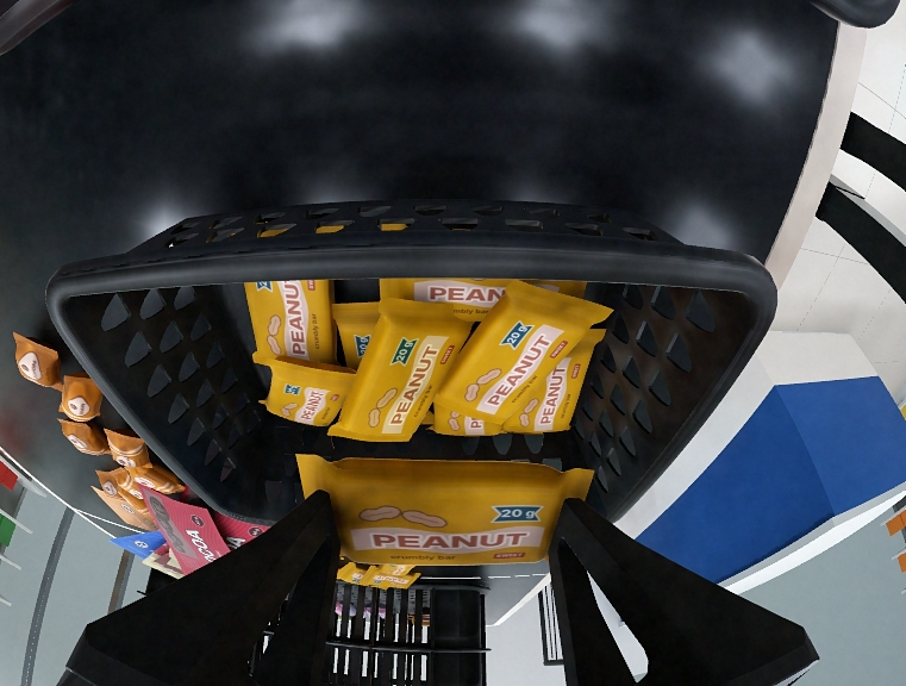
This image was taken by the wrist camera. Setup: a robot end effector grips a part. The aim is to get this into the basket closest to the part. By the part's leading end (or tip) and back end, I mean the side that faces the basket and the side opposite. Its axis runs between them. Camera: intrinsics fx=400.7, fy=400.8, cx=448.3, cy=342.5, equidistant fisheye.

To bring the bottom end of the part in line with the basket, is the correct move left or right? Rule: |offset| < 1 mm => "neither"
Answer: Left

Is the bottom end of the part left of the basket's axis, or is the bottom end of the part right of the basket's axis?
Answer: Right

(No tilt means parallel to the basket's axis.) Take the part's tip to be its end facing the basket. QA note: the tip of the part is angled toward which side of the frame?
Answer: Right

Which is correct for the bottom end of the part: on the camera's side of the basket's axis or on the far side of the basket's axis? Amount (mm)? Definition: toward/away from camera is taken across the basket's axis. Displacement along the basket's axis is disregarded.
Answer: 11.9 mm to the camera's side

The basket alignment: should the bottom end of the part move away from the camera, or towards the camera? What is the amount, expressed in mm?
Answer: 11.9 mm away

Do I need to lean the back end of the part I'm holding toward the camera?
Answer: No.

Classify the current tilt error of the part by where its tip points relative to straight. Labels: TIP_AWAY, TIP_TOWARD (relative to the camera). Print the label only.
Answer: TIP_AWAY

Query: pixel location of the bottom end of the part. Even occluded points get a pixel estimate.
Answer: [446, 501]

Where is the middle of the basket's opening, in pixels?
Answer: [390, 467]

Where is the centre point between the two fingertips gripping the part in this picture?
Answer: [445, 502]

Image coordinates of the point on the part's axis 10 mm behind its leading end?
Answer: [446, 529]

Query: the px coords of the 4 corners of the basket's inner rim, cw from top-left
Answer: [47, 299], [773, 295], [602, 528], [229, 517]

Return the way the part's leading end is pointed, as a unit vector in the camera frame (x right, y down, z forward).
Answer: [0.00, -0.41, 0.91]

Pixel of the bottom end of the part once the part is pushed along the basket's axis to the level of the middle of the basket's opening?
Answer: [446, 451]
